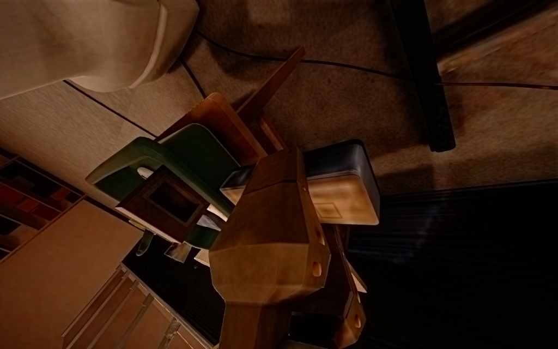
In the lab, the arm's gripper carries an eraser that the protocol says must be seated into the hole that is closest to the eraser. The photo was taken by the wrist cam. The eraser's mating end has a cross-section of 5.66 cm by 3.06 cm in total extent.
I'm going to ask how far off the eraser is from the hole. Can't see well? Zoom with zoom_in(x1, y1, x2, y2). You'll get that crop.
zoom_in(70, 39, 380, 349)
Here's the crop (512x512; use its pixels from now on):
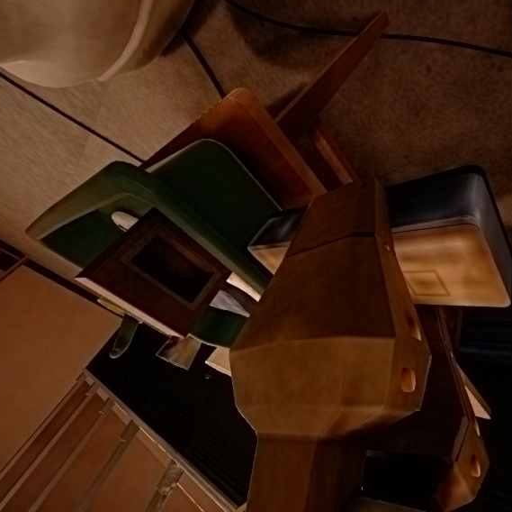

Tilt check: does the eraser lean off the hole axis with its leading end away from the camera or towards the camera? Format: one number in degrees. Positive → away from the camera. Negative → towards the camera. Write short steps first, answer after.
Leading end at (285, 257)
50 mm back along its center line: (341, 252)
If it were straight, that would be at (342, 252)
The difference has a component of 1.2 px towards the camera
At about 1.09 px/mm, that's 1.2 / 1.09 = 1.1 mm
Its tail end leans asin(1.1 / 50) = 1° that way, so its leading end points away from the camera
Answer: 1

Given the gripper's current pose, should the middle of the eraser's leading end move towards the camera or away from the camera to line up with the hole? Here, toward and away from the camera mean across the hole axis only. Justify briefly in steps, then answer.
Leading end at (285, 257), hole at (176, 267)
Gap along the axis ≈ 108.3 mm
Pushed straight in, it lands at (206, 264)
Its miss has a component of 29.4 px away from the camera
Scale that way ≈ 1.19 px/mm
Offset = 29.4 / 1.19 = 24.7 mm
Answer: towards

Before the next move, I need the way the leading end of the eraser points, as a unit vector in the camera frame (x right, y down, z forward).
[-0.77, 0.13, 0.62]
